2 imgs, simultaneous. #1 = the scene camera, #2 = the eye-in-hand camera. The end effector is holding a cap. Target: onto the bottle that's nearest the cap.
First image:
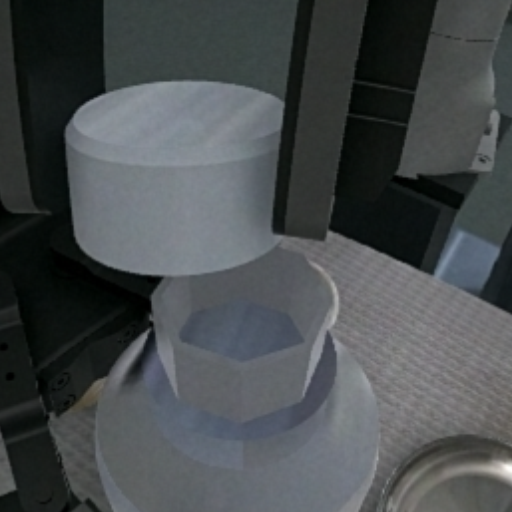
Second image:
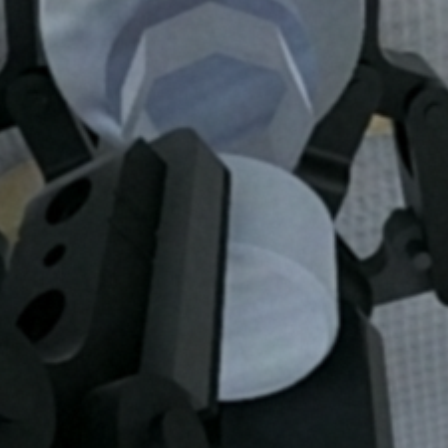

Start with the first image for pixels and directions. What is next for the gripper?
Swing the cap's tail end 11° towards the camera, pivoting on its leading end. Shift the cap 9 mm right and 11 mm towards the camera. Then push it straight on.
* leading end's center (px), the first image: (181,217)
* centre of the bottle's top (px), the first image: (242,296)
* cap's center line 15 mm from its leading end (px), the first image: (182,120)
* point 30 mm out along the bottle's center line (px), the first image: (255,108)
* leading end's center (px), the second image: (218,239)
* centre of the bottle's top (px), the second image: (218,130)
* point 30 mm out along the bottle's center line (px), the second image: (240,276)
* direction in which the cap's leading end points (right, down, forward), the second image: [0.03, -0.52, 0.86]
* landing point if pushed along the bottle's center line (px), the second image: (215,214)
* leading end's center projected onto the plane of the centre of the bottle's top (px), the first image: (182,245)
